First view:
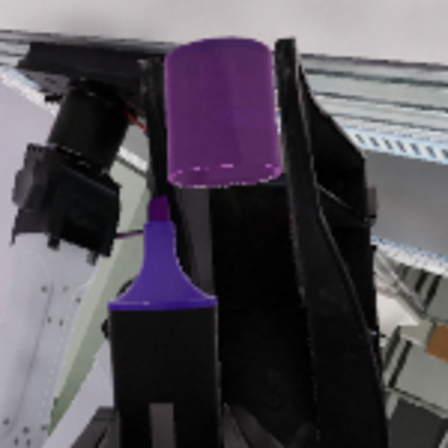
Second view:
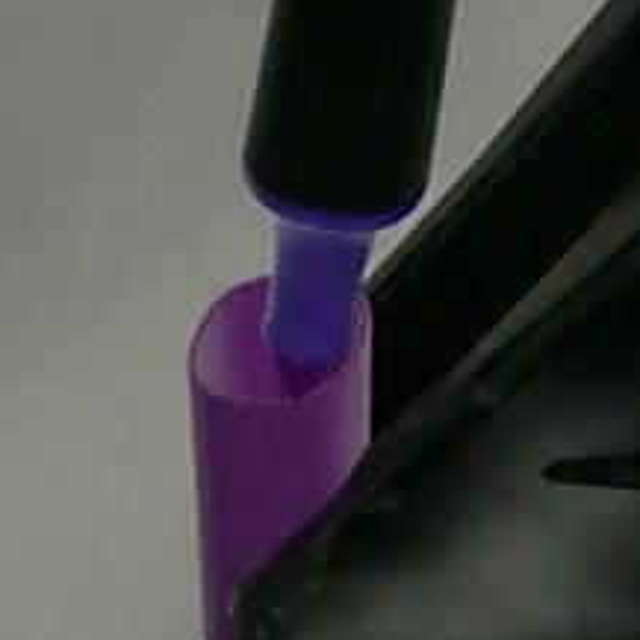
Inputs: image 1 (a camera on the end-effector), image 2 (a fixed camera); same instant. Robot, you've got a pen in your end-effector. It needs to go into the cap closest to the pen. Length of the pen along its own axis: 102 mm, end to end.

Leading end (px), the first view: (157, 195)
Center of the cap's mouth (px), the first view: (224, 176)
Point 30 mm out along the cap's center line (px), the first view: (231, 300)
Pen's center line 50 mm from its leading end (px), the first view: (166, 392)
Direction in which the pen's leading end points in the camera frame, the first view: [-0.04, -1.00, -0.08]
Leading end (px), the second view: (295, 401)
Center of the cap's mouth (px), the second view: (279, 336)
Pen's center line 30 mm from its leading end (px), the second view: (344, 117)
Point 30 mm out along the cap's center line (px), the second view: (271, 49)
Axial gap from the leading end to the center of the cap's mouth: 2.3 mm
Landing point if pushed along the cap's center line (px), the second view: (296, 423)
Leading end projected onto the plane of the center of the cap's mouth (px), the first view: (157, 186)
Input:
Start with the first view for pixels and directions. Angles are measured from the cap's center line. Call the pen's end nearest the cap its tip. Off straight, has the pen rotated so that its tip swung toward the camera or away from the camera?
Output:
Toward the camera
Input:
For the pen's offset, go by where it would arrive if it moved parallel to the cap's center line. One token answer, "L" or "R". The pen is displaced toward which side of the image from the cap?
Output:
L
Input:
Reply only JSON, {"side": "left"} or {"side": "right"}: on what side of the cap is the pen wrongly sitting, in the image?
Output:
{"side": "left"}
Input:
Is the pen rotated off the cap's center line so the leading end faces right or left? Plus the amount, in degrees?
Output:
Right, 1°
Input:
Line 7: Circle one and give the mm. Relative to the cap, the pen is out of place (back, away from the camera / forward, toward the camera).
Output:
Back, away from the camera, 5.3 mm
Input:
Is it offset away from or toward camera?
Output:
Away
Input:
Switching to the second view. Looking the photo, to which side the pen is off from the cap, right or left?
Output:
Right
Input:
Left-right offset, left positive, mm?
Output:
-1.4 mm
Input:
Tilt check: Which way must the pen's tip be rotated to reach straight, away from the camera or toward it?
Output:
The tip must be rotated 3° toward the camera.
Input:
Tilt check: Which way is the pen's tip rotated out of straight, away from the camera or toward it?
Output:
The tip is rotated 3° away from the camera.
